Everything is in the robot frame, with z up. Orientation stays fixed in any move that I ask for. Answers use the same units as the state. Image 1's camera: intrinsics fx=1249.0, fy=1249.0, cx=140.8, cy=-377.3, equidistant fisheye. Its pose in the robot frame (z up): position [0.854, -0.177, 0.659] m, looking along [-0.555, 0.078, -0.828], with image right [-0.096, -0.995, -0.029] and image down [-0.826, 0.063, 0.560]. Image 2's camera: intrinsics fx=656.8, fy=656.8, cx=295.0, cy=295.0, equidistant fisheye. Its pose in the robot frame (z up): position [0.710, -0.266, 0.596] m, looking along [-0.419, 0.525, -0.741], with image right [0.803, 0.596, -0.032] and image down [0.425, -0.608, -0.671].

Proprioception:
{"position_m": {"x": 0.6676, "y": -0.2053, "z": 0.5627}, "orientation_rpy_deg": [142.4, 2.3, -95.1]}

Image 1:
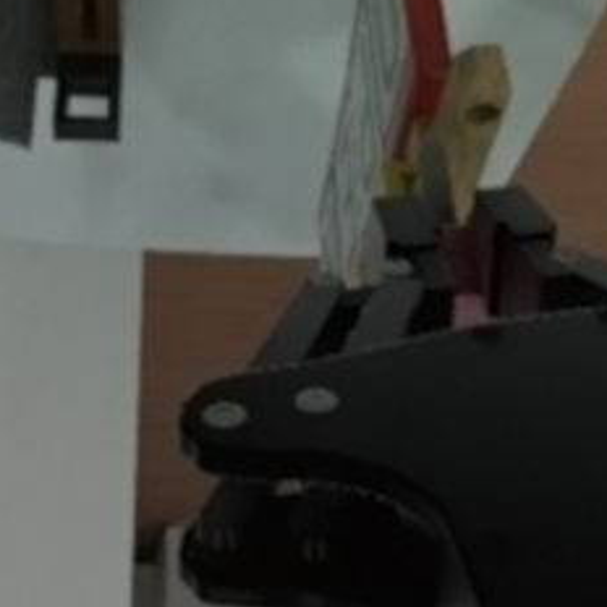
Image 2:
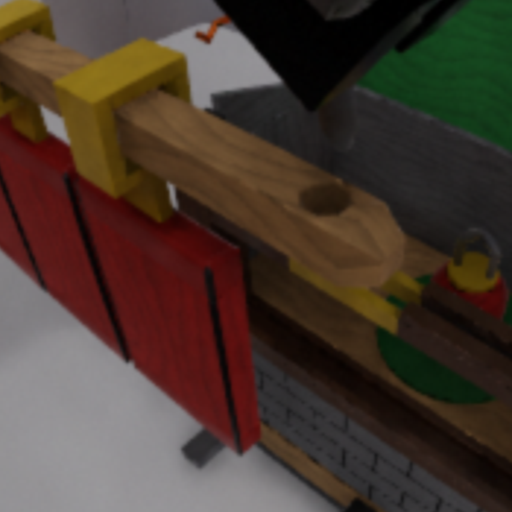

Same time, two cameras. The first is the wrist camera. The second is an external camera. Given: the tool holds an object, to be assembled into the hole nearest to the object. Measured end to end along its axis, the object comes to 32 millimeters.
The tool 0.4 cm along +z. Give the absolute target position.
{"x": 0.6676, "y": -0.2053, "z": 0.5667}
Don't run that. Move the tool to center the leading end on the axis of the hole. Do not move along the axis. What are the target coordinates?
{"x": 0.6708, "y": -0.2141, "z": 0.5627}
